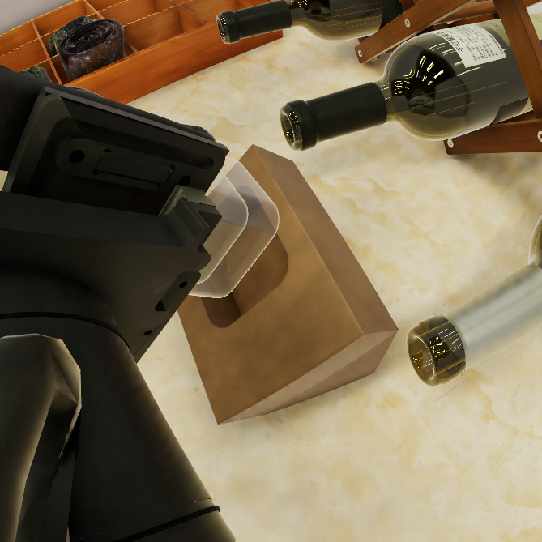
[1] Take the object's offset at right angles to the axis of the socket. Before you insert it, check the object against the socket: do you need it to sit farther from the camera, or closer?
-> Farther

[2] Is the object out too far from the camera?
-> No

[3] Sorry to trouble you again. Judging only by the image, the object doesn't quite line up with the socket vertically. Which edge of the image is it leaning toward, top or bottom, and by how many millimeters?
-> Top, 13.9 mm

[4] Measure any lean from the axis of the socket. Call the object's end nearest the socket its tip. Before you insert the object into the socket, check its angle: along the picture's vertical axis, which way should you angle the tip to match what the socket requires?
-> Up

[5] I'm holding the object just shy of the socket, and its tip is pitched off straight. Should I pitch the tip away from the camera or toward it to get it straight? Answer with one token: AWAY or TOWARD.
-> AWAY

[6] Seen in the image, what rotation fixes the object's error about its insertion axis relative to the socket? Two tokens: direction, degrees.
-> clockwise 10

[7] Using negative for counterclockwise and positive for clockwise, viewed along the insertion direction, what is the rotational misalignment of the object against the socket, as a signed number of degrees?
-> -10°

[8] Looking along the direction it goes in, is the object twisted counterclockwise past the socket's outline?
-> Yes.
